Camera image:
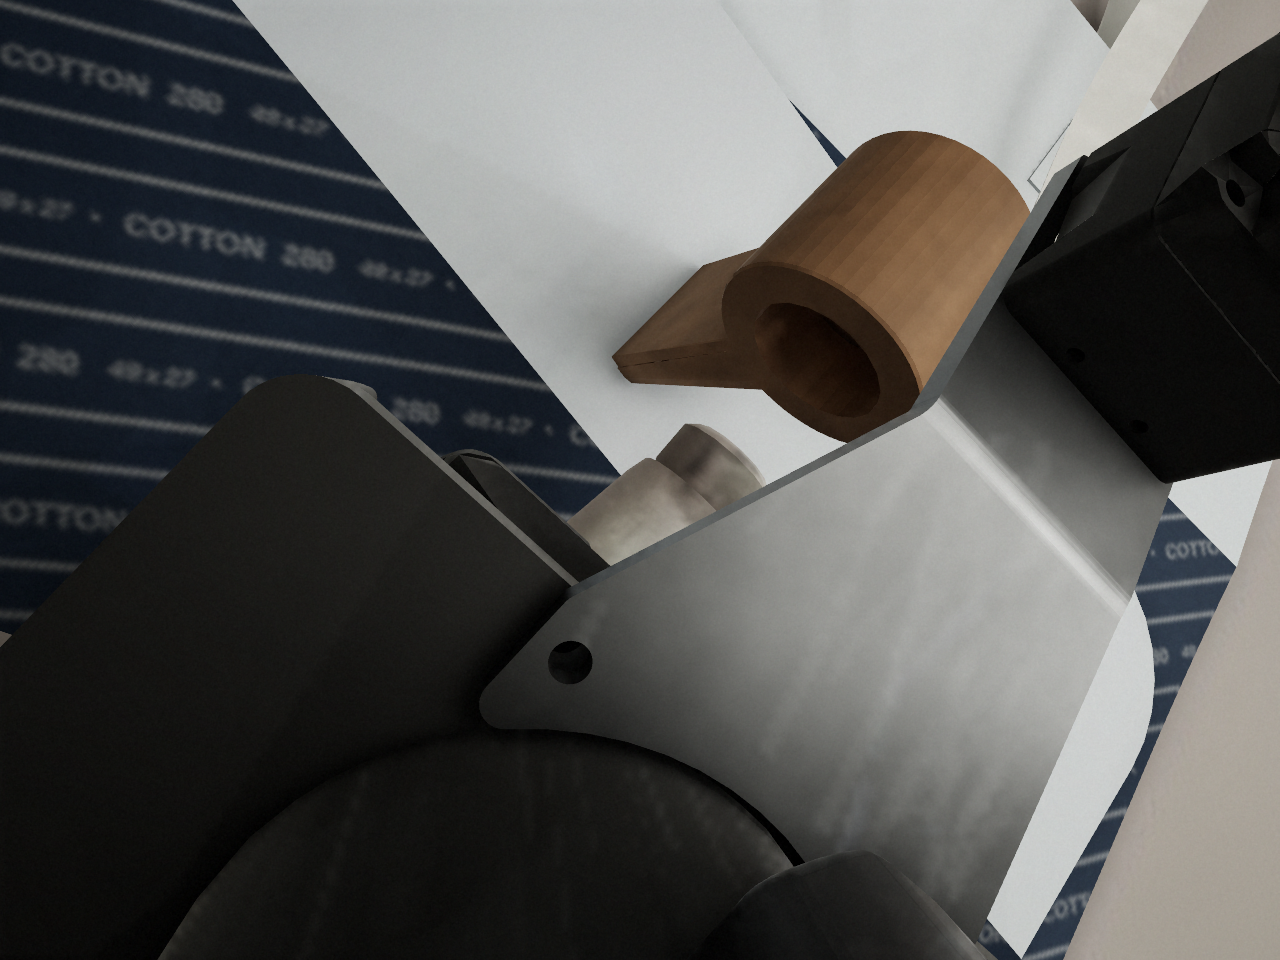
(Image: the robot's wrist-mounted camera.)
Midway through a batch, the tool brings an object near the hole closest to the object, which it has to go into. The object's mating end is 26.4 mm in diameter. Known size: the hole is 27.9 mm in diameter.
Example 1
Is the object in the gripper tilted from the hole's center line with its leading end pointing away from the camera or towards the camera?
towards
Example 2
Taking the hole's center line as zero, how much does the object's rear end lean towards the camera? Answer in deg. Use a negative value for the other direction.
-9.7
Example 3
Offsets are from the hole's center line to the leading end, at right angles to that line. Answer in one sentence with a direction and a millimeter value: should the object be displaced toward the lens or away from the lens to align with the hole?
It should be displaced 15 mm toward the lens.
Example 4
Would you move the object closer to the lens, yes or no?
Yes
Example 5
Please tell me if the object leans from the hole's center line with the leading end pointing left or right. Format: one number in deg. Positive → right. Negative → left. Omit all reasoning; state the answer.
1.3
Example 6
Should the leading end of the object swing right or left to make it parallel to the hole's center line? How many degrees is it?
left, 1.3 degrees
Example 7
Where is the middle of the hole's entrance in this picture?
(814, 362)
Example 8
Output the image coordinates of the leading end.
(731, 456)
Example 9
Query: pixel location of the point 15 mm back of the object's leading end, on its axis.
(680, 511)
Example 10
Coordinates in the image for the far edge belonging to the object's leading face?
(723, 465)
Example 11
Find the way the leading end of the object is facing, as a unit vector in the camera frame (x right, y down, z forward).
[0.68, -0.72, 0.14]
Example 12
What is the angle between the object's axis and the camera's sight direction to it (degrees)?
76.6 degrees
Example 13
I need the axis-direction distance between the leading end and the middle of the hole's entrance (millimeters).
19 mm
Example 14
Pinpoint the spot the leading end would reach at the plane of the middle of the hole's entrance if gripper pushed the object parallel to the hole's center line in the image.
(787, 392)
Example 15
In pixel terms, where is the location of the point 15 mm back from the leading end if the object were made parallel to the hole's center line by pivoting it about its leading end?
(683, 510)
